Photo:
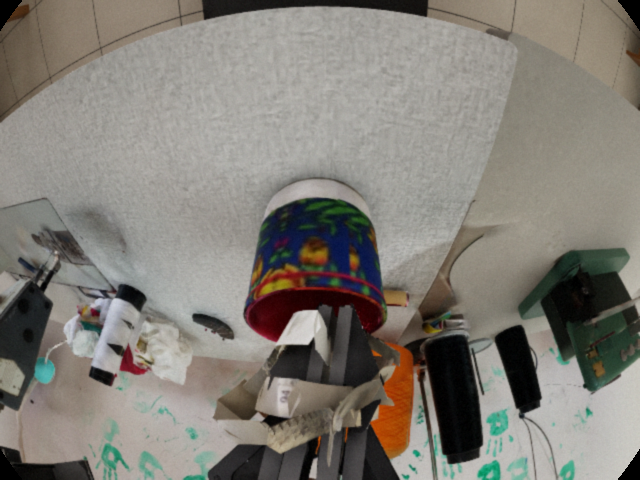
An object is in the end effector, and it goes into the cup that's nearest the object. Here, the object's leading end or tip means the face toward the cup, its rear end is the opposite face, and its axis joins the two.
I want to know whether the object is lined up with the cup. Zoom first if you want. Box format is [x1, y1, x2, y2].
[170, 150, 500, 480]
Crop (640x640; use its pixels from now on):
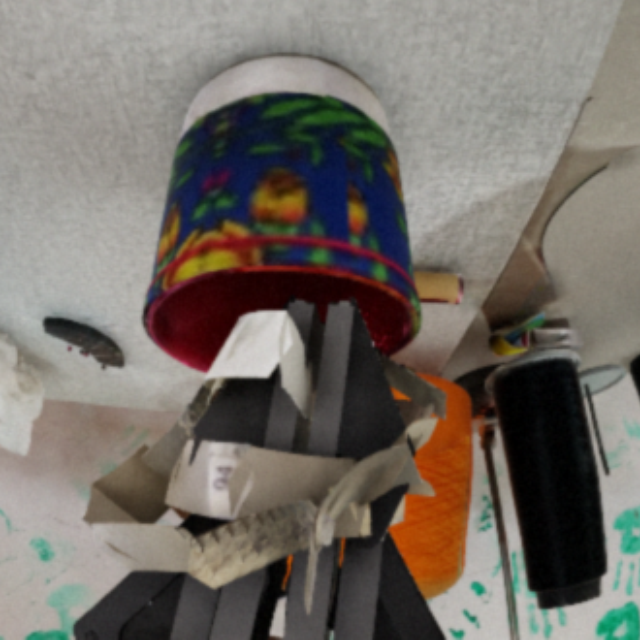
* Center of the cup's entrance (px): (281, 335)
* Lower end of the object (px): (311, 369)
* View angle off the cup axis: 64°
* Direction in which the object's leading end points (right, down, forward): [0.00, -0.77, 0.63]
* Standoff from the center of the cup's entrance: 16.0 mm
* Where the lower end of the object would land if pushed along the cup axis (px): (310, 314)
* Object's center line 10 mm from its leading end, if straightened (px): (312, 405)
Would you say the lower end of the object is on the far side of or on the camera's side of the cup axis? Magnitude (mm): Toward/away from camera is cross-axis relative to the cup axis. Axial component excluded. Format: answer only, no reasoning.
Camera's side, 13.4 mm
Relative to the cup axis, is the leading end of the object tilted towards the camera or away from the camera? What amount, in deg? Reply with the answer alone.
Towards, 5°
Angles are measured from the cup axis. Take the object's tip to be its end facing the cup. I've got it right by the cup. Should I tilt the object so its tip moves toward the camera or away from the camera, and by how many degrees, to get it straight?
Tip away from the camera, 5°
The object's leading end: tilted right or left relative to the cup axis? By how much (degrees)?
0°
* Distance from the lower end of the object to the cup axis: 15.7 mm
